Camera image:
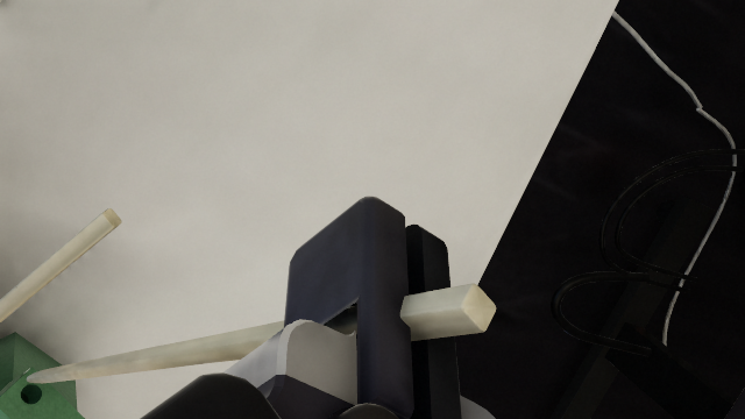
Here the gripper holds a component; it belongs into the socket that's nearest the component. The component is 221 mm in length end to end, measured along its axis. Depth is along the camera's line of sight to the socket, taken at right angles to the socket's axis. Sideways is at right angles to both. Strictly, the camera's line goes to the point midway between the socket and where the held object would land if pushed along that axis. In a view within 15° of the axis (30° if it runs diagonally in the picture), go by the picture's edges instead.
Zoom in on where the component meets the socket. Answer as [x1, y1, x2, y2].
[0, 299, 120, 419]
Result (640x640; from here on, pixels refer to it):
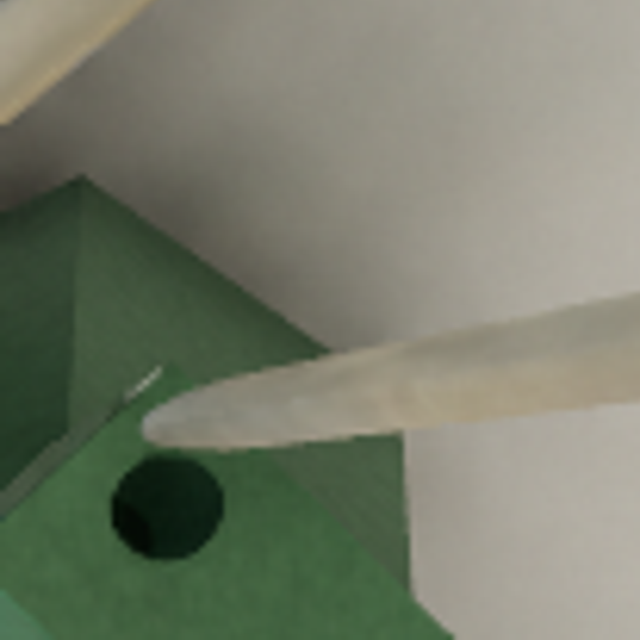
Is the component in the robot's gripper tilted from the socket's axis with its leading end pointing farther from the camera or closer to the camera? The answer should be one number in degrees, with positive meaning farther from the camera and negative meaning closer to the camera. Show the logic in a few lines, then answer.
Leading end at x=157, y=426
50 mm back along its center line: x=390, y=388
If it were straight, that would be at x=391, y=280
The difference has a component of 54.9 px closer to the camera
At about 18.42 px/mm, that's 54.9 / 18.42 = 3.0 mm
Its rear end leans asin(3.0 / 50) = 3° that way, so its leading end points farther from the camera
Answer: 3
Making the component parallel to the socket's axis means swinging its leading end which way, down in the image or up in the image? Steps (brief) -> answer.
Leading end at x=157, y=426
50 mm back along its center line: x=390, y=388
If it were straight, that would be at x=391, y=280
The difference has a component of 92.3 px down in the image
At about 17.87 px/mm, that's 92.3 / 17.87 = 5.2 mm
Its rear end leans asin(5.2 / 50) = 6° that way, so its leading end points up in the image
Answer: Down
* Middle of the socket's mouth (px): x=167, y=507
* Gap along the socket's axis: 0.2 mm
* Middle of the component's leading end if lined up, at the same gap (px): x=168, y=506
